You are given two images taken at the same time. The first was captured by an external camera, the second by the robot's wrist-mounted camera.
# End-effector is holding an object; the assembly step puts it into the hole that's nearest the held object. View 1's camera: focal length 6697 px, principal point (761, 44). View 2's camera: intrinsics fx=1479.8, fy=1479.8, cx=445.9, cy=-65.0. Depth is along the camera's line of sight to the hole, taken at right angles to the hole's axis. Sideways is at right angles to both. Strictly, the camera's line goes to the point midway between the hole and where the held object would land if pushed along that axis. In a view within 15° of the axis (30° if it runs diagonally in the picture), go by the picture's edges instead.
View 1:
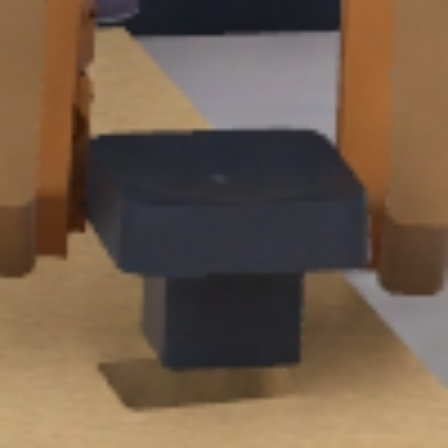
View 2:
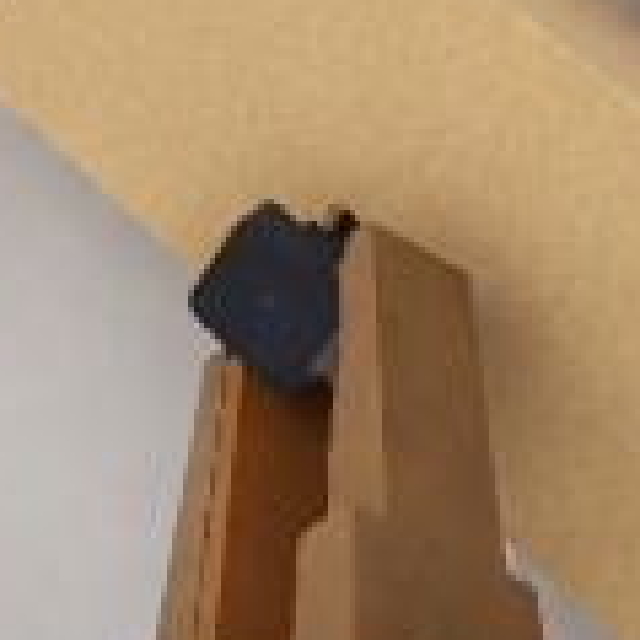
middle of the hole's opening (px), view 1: (197, 379)
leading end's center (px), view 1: (220, 345)
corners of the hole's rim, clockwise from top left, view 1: (93, 363), (264, 346), (303, 394), (128, 412)
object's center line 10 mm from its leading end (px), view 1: (225, 190)
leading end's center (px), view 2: (319, 268)
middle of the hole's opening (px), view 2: (348, 265)
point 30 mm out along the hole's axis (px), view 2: (213, 373)
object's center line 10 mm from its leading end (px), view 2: (272, 301)
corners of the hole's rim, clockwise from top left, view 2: (336, 199), (410, 261), (360, 330), (289, 269)
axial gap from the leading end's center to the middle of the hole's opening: 2.6 mm
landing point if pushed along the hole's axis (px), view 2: (329, 260)
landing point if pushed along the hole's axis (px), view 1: (221, 386)

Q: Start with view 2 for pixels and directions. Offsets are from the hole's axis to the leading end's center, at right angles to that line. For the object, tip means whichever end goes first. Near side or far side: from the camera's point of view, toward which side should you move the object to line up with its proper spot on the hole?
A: Near side

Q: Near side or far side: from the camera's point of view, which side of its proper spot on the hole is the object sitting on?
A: Far side

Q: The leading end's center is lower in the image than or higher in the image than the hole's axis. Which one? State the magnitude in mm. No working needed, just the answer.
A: higher, 1.8 mm

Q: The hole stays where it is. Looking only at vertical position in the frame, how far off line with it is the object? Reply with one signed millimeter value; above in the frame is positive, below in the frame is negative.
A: +1.8 mm

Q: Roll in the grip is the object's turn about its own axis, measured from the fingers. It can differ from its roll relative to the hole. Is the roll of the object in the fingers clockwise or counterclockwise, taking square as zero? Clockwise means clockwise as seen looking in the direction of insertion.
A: counterclockwise

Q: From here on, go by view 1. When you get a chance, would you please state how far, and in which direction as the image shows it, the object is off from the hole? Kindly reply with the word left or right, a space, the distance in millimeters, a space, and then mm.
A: right 1.5 mm

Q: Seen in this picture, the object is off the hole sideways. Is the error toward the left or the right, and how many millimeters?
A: Toward the right, 1.5 mm
